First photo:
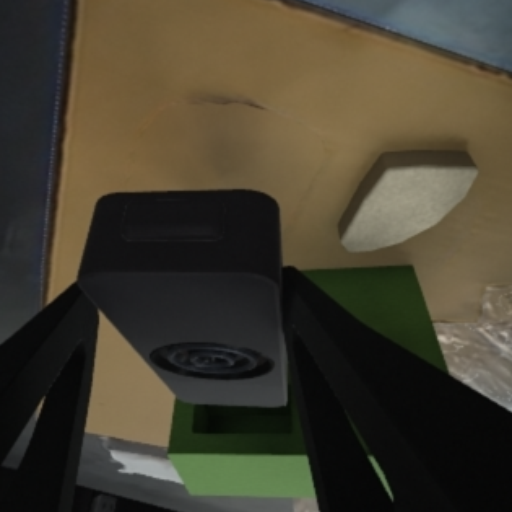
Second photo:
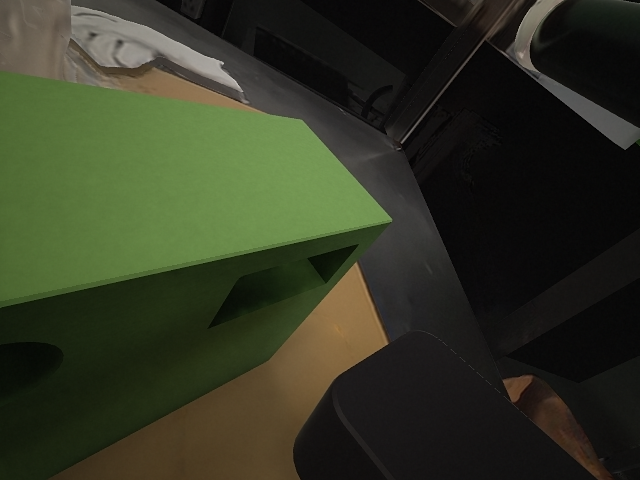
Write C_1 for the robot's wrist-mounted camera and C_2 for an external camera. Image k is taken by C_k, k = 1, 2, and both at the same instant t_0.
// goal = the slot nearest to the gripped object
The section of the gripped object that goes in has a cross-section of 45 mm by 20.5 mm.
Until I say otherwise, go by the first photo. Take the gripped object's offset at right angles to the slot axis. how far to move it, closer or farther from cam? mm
farther, 2 mm
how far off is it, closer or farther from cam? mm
closer, 2 mm
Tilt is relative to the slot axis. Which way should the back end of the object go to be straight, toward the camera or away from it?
Away from the camera, by 14°.
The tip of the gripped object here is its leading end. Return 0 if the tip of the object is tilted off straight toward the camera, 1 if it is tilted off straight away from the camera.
1
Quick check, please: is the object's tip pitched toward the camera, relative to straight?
No
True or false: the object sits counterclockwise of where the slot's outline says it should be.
False.
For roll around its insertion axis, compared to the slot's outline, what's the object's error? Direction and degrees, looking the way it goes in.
Clockwise 2°
